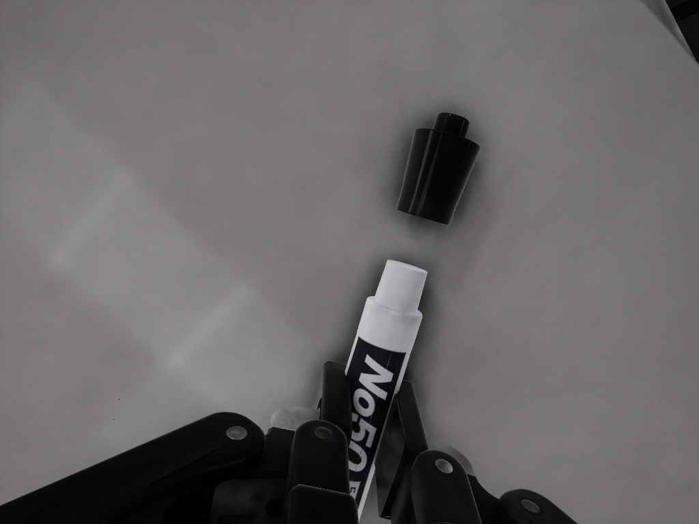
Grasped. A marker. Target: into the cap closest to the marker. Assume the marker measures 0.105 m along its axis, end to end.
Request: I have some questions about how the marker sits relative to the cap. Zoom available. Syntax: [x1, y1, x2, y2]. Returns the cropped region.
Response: [310, 190, 540, 420]
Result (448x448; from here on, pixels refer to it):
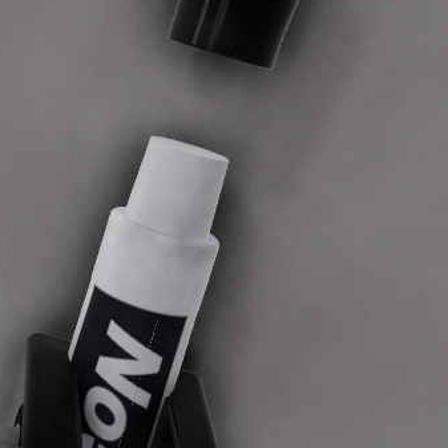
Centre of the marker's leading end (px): (189, 148)
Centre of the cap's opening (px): (219, 54)
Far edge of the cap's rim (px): (219, 54)
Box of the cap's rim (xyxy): [175, 41, 263, 67]
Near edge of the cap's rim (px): (219, 54)
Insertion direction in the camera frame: [0.28, -0.95, -0.13]
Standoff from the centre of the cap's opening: 14.5 mm
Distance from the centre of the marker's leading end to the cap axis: 1.6 mm
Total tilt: 0°
